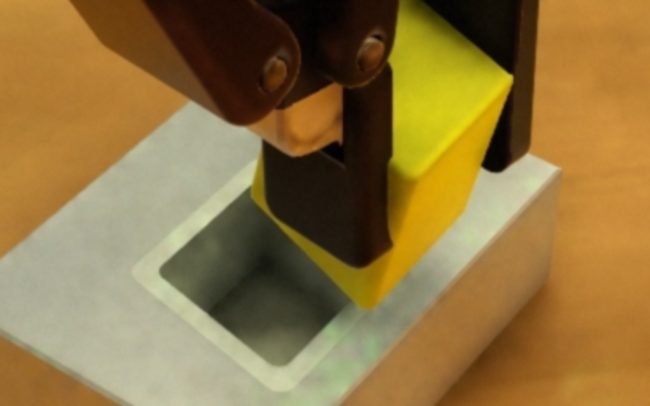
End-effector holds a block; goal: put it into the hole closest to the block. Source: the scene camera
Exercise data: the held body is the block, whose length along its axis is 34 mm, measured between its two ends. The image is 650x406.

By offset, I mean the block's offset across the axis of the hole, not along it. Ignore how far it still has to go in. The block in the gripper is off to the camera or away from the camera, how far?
Away from the camera, 4.0 mm.
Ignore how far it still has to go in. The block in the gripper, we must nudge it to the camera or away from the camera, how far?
To the camera, 4.0 mm.
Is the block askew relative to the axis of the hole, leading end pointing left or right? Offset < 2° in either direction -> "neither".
left
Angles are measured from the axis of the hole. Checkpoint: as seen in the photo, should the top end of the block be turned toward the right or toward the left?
left
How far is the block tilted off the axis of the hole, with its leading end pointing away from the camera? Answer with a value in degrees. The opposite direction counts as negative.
9
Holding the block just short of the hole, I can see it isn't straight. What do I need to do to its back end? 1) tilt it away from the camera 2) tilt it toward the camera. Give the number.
1
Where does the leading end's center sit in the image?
(356, 205)
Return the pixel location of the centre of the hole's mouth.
(271, 268)
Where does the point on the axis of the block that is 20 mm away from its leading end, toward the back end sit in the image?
(380, 127)
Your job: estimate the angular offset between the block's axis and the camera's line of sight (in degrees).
39
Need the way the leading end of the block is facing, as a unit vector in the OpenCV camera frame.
[-0.18, 0.63, 0.75]
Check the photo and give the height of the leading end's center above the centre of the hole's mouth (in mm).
10.6
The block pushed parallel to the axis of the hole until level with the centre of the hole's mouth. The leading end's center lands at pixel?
(355, 252)
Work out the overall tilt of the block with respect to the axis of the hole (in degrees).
13
